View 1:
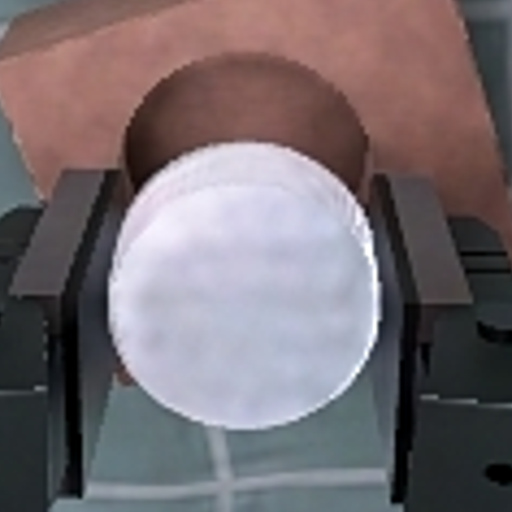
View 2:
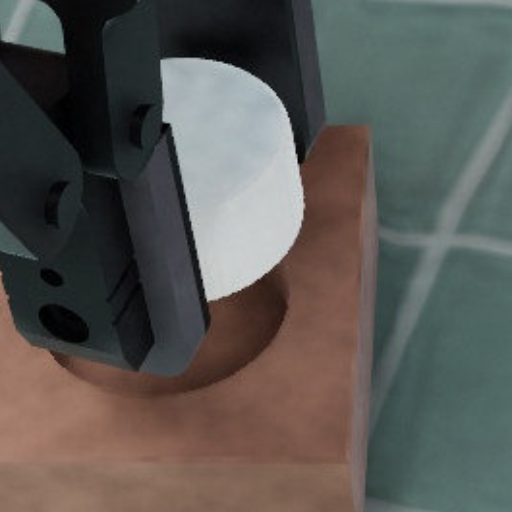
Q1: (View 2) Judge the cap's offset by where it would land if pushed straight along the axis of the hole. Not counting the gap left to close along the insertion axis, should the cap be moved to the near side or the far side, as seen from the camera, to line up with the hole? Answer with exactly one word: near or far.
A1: far
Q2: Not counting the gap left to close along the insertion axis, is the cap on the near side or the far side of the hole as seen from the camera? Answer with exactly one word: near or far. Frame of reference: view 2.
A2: near
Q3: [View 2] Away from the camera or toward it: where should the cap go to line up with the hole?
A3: Away from it
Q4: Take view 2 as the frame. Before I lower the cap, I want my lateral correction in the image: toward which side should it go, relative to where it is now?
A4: The left.
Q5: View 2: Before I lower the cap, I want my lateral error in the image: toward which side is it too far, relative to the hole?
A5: The right.
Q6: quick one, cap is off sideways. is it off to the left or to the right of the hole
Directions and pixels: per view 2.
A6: to the right
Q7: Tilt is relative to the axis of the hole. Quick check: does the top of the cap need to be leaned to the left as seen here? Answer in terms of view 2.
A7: No.
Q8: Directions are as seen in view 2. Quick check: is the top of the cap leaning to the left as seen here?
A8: Yes.
